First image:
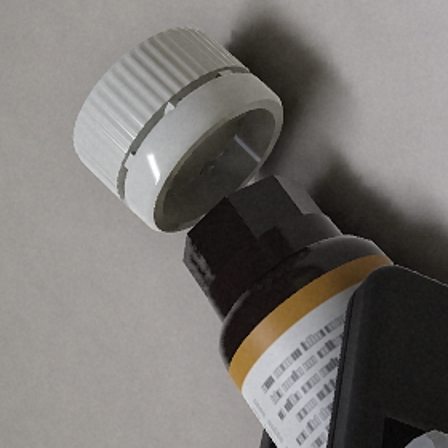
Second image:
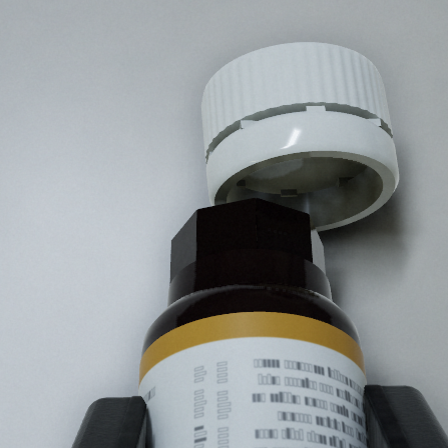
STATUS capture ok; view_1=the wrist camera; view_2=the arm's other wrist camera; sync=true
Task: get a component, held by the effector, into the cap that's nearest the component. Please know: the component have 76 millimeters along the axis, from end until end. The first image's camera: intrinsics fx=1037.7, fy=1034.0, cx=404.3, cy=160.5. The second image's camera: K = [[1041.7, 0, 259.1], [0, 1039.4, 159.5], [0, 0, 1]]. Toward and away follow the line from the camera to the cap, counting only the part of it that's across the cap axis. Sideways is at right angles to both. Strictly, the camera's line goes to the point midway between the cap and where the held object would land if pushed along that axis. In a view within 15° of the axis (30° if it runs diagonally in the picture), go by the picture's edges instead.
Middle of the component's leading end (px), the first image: (241, 220)
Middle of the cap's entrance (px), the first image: (220, 166)
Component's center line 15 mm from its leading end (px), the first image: (306, 309)
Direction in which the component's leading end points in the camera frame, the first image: [-0.59, -0.72, 0.36]
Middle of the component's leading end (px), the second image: (247, 243)
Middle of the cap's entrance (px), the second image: (304, 195)
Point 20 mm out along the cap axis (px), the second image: (325, 358)
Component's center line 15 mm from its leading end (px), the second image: (251, 357)
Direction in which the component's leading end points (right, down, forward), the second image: [-0.04, -0.77, 0.63]
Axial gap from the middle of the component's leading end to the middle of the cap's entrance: 4.4 mm
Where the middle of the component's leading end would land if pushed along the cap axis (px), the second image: (244, 209)
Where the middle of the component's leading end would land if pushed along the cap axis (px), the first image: (218, 198)
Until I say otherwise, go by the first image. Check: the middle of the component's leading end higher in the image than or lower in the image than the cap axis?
Lower
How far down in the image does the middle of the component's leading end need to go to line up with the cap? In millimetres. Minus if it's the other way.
-3.2
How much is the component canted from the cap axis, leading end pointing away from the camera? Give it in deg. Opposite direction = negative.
5
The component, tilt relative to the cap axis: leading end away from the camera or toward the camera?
Away
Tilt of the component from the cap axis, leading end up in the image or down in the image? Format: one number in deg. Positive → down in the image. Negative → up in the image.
-10
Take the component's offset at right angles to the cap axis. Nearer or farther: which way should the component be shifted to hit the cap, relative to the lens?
Nearer
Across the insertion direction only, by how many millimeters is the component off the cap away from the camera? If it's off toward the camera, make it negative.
+6.9 mm
